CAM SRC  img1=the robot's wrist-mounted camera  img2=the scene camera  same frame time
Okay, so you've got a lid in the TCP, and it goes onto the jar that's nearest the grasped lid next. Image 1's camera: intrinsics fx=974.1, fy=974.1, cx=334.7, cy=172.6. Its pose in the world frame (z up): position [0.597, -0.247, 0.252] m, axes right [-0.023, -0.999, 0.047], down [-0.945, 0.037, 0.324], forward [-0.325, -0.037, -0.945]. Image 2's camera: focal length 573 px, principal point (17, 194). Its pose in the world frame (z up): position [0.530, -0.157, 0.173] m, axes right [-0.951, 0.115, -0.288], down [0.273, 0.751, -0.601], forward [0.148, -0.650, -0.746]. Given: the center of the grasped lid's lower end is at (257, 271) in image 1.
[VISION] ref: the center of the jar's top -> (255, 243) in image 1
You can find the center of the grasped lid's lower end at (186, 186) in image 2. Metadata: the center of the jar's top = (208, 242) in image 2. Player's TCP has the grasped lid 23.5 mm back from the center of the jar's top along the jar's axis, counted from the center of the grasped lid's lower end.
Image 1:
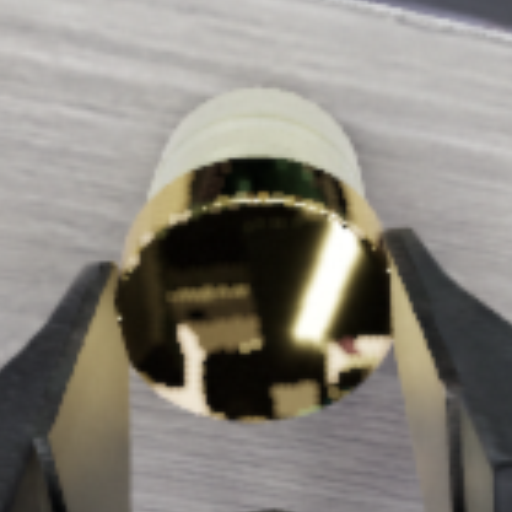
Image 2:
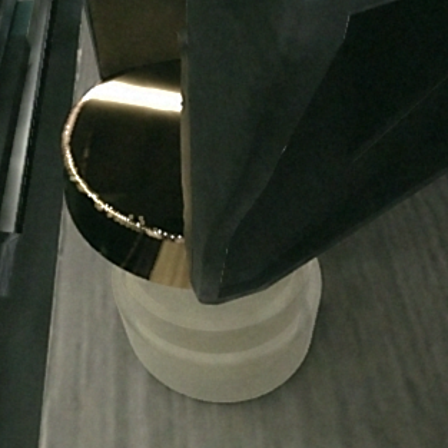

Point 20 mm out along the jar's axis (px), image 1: (252, 280)
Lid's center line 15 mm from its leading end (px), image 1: (258, 317)
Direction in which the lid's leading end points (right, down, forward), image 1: [-0.08, -0.50, 0.86]
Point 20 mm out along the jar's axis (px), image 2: (204, 195)
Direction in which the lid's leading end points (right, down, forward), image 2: [0.10, 0.67, 0.74]
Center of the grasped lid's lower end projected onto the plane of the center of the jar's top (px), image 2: (192, 242)
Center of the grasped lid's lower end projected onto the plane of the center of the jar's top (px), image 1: (260, 229)
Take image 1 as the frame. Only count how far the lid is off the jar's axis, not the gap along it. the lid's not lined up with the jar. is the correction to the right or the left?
to the left
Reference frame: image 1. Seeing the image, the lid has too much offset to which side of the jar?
The right
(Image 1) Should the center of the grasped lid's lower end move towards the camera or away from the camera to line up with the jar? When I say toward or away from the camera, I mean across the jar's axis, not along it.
Away
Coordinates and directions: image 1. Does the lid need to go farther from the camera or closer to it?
Farther from the camera, by 4 mm.
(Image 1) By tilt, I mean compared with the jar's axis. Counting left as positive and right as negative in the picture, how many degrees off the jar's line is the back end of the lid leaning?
-3°
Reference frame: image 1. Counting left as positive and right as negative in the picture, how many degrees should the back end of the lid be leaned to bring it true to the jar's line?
3°
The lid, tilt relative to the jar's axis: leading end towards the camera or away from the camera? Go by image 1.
Towards
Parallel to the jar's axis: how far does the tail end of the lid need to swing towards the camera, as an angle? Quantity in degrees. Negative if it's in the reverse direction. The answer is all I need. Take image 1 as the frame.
11
